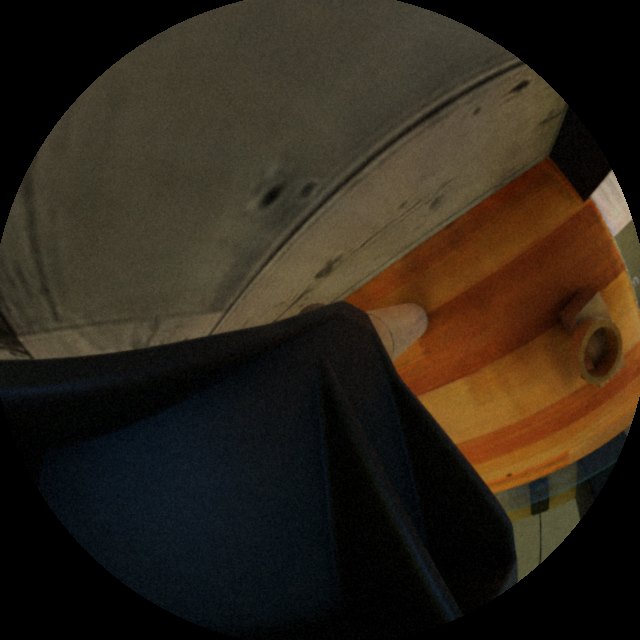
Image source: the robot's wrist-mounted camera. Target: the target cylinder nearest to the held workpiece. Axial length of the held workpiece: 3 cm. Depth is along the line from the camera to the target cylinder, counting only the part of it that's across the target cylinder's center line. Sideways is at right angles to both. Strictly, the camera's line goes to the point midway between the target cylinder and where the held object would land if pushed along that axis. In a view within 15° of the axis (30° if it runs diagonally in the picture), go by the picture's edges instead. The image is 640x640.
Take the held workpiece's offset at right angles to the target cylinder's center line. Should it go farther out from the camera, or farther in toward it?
Farther out from the camera, 3.1 mm.
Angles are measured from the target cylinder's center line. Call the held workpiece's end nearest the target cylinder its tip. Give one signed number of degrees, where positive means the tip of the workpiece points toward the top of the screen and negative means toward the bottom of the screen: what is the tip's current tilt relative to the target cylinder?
-17
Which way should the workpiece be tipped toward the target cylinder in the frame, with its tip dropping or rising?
rising
